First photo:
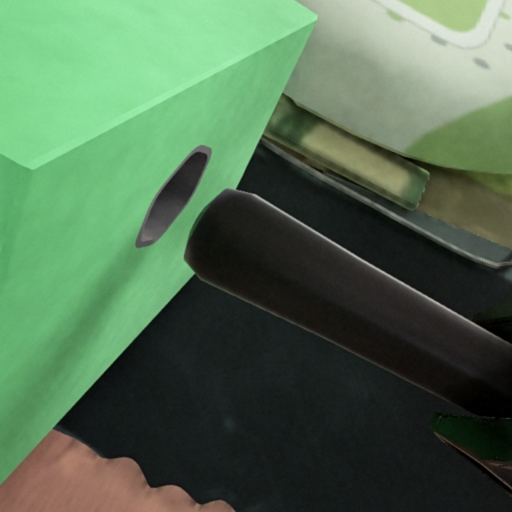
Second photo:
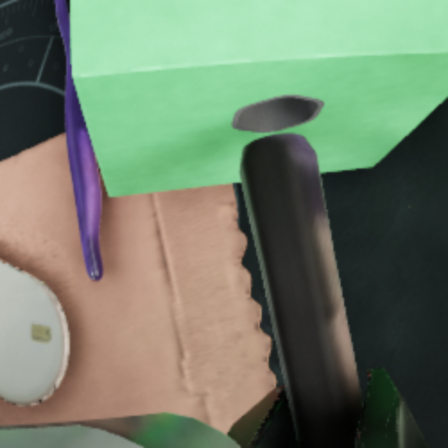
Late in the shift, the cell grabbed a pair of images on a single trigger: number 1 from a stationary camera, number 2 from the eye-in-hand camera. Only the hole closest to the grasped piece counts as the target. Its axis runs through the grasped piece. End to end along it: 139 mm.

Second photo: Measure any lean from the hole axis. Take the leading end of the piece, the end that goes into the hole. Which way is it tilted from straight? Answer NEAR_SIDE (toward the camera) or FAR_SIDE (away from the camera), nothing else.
FAR_SIDE
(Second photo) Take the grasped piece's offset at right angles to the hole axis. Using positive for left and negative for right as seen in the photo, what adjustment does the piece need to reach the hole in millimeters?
-2.2 mm
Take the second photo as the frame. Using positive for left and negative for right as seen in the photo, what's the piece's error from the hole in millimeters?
+2.2 mm
